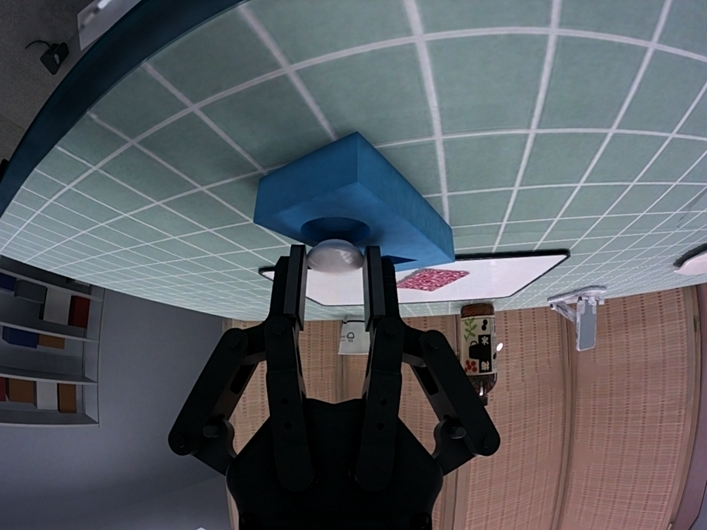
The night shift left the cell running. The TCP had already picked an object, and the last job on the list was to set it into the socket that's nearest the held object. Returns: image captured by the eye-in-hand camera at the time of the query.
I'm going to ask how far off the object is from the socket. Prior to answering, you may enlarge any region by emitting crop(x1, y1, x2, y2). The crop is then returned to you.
crop(260, 170, 410, 320)
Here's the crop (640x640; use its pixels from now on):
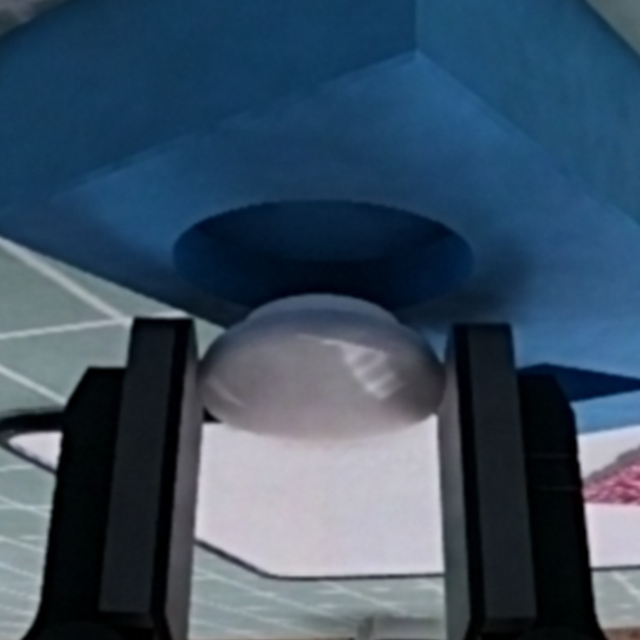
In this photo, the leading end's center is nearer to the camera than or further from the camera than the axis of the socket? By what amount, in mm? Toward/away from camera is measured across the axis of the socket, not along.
Further, 17 mm
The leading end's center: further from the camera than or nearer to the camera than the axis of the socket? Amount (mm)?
Further, 17 mm
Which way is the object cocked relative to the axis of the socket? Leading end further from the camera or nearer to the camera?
Further
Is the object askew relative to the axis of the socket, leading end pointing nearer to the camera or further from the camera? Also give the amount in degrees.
Further, 9°
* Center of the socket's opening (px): (322, 263)
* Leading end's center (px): (321, 334)
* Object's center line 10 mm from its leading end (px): (320, 410)
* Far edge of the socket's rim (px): (321, 315)
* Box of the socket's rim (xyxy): [171, 199, 474, 315]
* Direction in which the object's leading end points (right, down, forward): [-0.01, -0.91, 0.42]
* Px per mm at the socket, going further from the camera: 3.5
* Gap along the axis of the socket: 2 mm
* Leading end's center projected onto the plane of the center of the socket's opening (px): (321, 315)
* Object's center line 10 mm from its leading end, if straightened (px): (319, 414)
